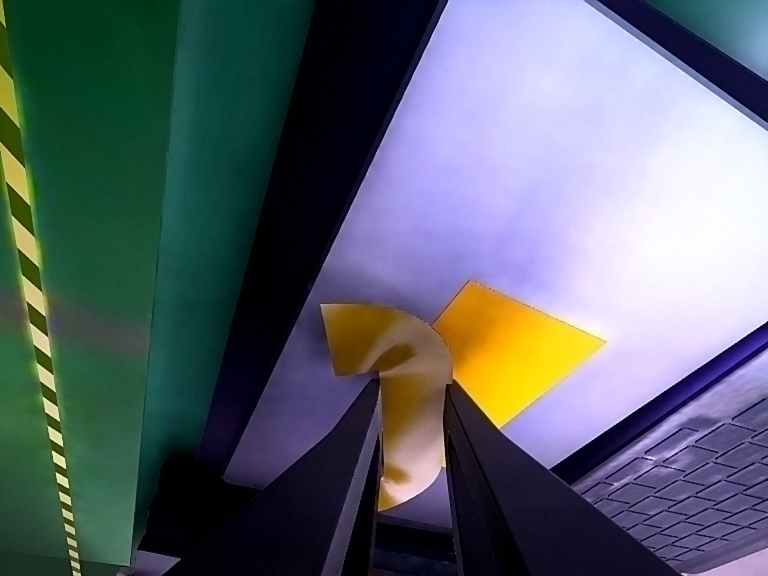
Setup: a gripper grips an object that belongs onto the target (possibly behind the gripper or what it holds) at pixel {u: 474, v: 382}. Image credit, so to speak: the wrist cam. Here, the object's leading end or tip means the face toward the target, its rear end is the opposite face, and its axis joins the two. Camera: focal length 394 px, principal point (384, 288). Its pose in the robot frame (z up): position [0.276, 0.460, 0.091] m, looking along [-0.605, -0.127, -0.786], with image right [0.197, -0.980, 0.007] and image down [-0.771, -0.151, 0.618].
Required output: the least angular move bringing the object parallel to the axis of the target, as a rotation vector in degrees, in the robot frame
[-7, 0, 0]
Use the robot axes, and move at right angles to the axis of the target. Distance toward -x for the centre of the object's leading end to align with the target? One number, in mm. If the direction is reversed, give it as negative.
-10.0
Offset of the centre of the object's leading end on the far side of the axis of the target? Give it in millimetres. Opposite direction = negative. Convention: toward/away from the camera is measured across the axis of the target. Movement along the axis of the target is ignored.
1.3
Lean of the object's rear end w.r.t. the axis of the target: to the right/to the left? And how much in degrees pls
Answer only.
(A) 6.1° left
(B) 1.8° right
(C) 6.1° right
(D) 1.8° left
C
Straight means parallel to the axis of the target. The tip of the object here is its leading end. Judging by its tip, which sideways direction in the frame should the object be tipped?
Right
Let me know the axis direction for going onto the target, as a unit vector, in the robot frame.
[0.00, 0.00, -1.00]
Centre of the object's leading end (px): (399, 425)
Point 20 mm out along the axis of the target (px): (487, 440)
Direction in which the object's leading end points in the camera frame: [-0.12, -0.63, 0.77]
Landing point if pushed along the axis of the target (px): (398, 393)
